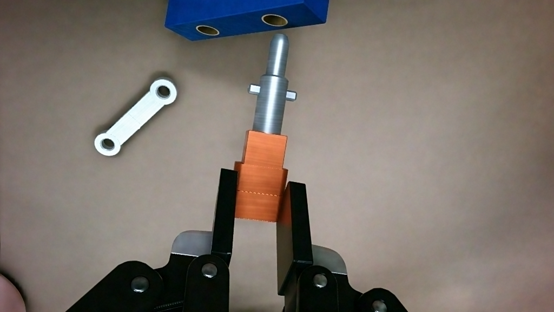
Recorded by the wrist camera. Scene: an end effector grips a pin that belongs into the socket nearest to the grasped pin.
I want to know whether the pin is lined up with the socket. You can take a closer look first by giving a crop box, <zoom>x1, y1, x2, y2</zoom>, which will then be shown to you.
<zoom>250, 10, 350, 110</zoom>
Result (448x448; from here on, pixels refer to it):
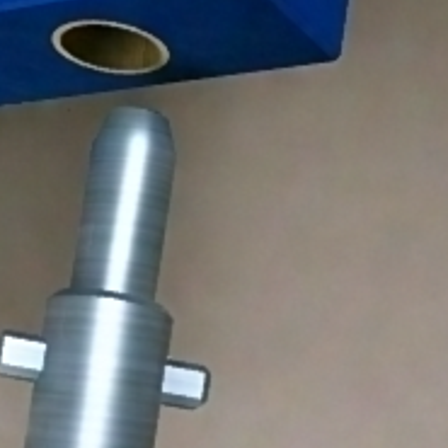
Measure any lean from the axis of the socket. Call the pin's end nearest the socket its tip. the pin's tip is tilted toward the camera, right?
yes
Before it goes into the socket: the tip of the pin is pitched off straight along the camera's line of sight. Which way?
Toward the lens
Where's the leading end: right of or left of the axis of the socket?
right
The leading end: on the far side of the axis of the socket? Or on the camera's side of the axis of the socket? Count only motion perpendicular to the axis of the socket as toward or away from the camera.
far side
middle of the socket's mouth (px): [110, 48]
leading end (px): [139, 114]
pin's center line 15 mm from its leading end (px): [115, 275]
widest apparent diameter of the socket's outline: 103 px
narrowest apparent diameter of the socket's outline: 43 px
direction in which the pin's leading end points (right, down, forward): [0.15, -0.99, -0.02]
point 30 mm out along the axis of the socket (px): [62, 366]
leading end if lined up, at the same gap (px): [102, 103]
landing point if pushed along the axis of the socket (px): [147, 60]
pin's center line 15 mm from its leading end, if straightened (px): [116, 272]
